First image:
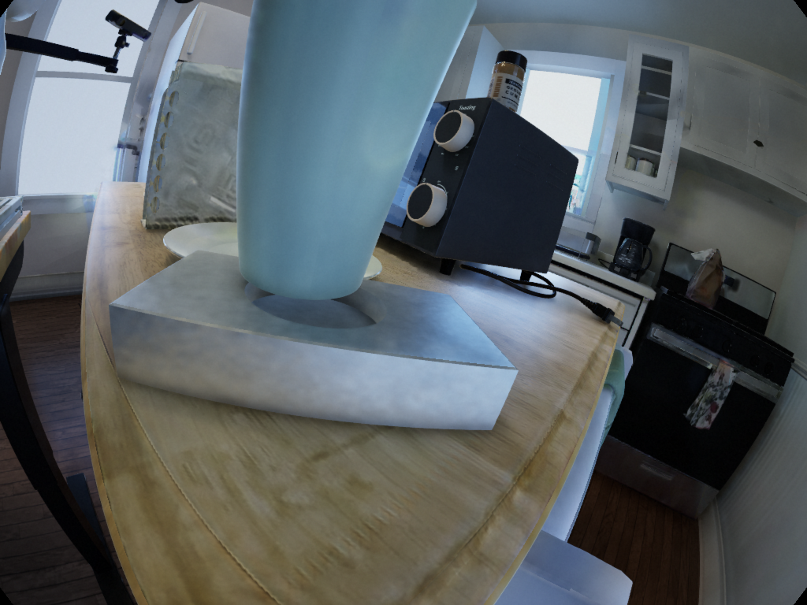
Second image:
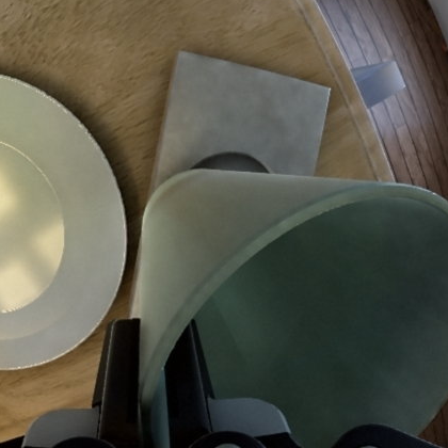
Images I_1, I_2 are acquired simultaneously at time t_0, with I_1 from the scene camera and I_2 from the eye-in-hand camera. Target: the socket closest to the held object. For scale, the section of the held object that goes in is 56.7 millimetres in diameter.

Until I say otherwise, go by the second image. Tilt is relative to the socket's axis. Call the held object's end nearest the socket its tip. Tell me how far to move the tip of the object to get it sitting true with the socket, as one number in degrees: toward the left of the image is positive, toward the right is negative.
-6°

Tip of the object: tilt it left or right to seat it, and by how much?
Right by 6°

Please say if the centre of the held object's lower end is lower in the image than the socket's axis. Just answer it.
Yes

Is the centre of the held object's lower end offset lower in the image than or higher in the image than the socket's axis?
Lower

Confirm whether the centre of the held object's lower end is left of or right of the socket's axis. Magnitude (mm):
Left, 16.6 mm

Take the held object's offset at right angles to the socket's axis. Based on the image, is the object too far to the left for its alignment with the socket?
Yes

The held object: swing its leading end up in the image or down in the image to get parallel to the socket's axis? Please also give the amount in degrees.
Down, 2°
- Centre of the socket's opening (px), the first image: (316, 296)
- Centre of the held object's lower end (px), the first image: (300, 272)
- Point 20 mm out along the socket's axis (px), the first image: (325, 247)
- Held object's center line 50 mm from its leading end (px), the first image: (320, 156)
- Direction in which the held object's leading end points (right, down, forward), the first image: [-0.24, 0.88, 0.40]
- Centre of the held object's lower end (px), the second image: (198, 224)
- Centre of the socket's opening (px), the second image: (230, 210)
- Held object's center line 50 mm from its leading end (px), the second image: (232, 262)
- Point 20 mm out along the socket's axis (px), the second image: (240, 219)
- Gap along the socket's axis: 4.4 mm
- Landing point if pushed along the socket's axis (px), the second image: (197, 222)
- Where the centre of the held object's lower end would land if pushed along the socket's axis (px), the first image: (299, 281)
